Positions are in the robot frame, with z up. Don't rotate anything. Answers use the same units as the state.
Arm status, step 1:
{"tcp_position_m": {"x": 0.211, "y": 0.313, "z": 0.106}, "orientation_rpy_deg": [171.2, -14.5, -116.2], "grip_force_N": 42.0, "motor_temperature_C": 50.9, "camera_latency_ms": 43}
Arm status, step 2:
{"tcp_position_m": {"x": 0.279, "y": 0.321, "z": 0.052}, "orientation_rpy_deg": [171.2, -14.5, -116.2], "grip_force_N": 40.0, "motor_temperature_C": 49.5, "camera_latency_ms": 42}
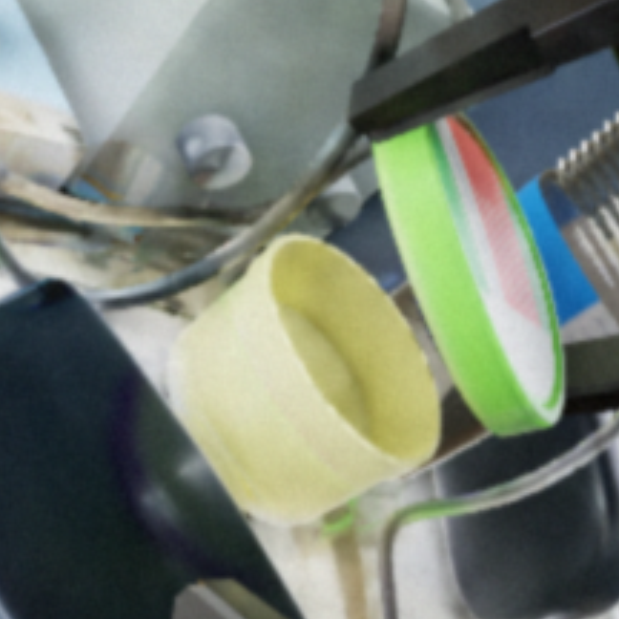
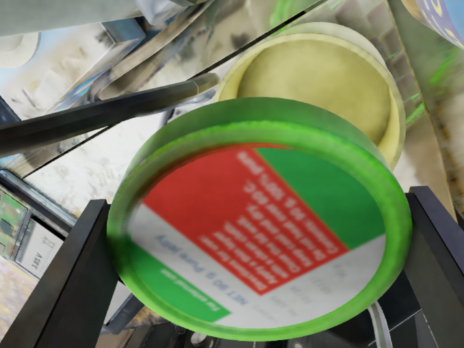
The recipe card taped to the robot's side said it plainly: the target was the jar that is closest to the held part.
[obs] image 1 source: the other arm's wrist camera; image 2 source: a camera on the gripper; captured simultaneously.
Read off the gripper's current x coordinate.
0.279
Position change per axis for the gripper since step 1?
{"x": 0.068, "y": 0.008, "z": -0.054}
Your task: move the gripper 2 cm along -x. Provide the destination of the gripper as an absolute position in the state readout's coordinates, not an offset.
{"x": 0.259, "y": 0.321, "z": 0.052}
